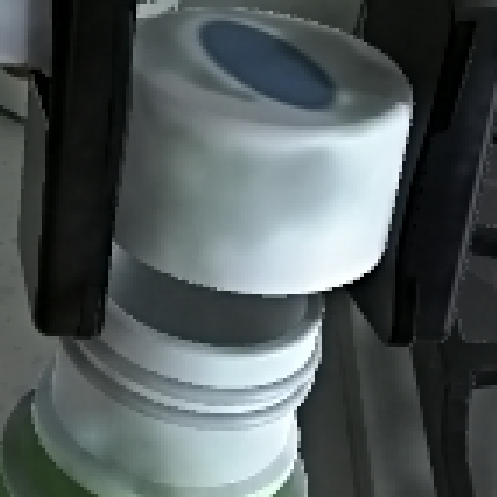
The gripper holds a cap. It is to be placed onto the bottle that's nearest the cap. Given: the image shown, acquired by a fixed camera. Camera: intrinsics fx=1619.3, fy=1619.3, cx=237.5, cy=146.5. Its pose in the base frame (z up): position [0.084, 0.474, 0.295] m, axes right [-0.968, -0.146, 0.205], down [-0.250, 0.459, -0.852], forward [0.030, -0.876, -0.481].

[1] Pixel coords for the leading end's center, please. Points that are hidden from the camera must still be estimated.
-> x=239, y=215

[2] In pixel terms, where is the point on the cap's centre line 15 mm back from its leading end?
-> x=262, y=81

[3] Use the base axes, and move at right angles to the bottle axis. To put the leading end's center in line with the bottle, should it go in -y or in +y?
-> +y

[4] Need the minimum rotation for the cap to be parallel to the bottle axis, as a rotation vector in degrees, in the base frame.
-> [-2, -4, 0]

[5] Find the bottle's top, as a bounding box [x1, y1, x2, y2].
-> [76, 206, 324, 355]

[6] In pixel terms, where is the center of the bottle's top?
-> x=202, y=276

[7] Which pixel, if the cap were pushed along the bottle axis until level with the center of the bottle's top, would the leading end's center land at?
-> x=226, y=270

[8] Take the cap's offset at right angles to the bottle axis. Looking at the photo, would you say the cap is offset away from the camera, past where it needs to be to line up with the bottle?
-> Yes

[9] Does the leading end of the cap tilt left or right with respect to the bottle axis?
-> Right

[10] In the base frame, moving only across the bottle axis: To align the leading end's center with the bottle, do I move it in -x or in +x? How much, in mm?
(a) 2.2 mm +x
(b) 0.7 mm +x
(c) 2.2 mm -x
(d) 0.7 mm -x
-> a

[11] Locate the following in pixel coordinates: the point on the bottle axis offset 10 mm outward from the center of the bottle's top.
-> x=222, y=193

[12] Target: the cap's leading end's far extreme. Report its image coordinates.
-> x=254, y=151

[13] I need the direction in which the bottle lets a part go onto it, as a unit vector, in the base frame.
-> [0.00, 0.00, -1.00]

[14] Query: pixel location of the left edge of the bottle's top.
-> x=78, y=246

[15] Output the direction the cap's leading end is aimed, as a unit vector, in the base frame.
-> [-0.07, 0.04, -1.00]
